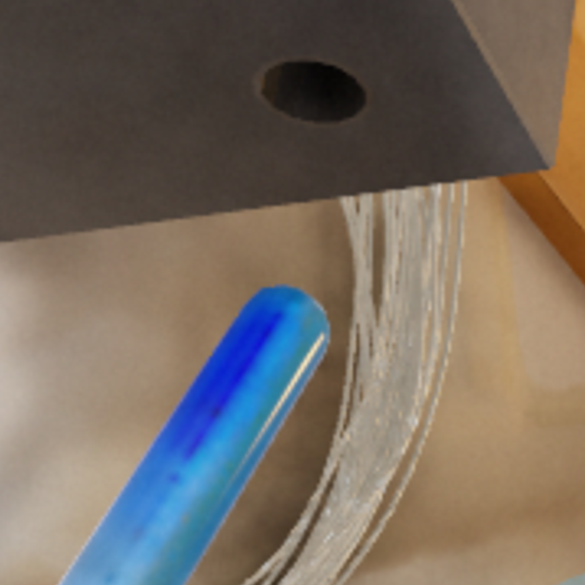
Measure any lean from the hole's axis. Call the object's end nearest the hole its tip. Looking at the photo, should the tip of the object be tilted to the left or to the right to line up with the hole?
To the left.

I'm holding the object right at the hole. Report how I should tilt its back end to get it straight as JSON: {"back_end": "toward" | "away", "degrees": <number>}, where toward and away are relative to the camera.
{"back_end": "away", "degrees": 16}

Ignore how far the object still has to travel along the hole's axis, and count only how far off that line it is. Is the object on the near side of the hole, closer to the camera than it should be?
Yes

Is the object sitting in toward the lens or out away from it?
in

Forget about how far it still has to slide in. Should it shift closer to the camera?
No

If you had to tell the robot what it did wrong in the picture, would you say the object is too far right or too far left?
I'd say it's too far right.
